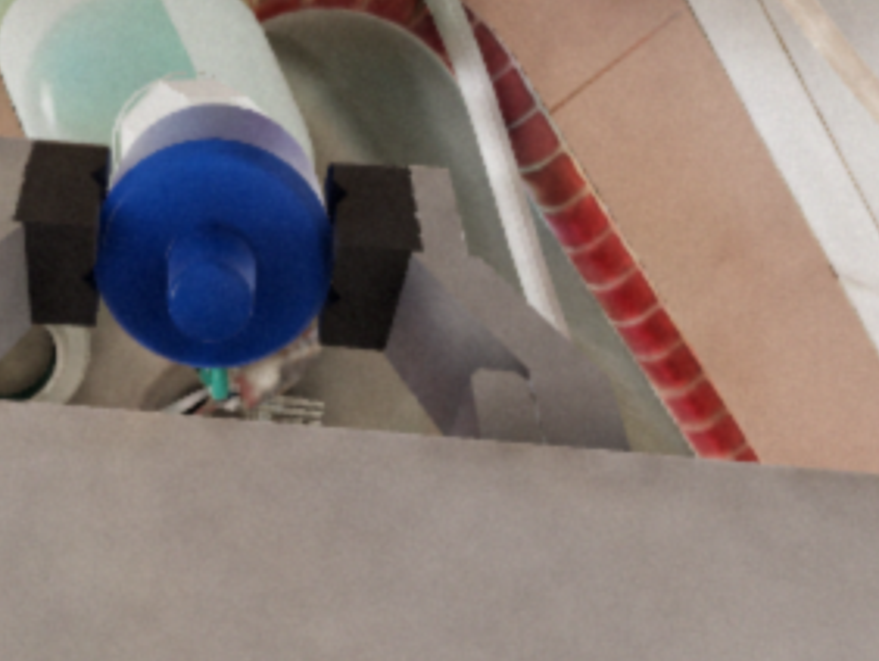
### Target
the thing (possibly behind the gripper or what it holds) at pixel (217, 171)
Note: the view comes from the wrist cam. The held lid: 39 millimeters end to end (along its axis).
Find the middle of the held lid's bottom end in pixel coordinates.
[215, 203]
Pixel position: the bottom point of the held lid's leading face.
[214, 300]
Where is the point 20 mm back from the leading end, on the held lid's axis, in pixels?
[212, 249]
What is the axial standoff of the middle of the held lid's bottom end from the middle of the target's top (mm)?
7.0
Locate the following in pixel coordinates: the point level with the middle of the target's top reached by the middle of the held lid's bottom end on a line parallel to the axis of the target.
[203, 192]
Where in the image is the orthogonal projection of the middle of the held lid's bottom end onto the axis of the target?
[229, 181]
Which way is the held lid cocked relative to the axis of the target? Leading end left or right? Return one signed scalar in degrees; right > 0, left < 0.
14.9
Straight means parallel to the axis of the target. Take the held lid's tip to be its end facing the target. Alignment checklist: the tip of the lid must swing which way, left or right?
left
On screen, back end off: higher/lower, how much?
Lower, 2.7°
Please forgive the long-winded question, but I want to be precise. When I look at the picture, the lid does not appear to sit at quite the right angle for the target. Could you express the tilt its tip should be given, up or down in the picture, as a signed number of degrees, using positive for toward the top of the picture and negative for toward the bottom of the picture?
-2.7°
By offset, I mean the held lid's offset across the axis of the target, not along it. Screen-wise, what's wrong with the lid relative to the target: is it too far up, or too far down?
It's too far down on the screen.
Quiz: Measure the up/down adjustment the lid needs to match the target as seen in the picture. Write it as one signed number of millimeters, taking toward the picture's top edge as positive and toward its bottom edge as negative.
+3.1 mm
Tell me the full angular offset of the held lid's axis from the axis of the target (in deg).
15.1
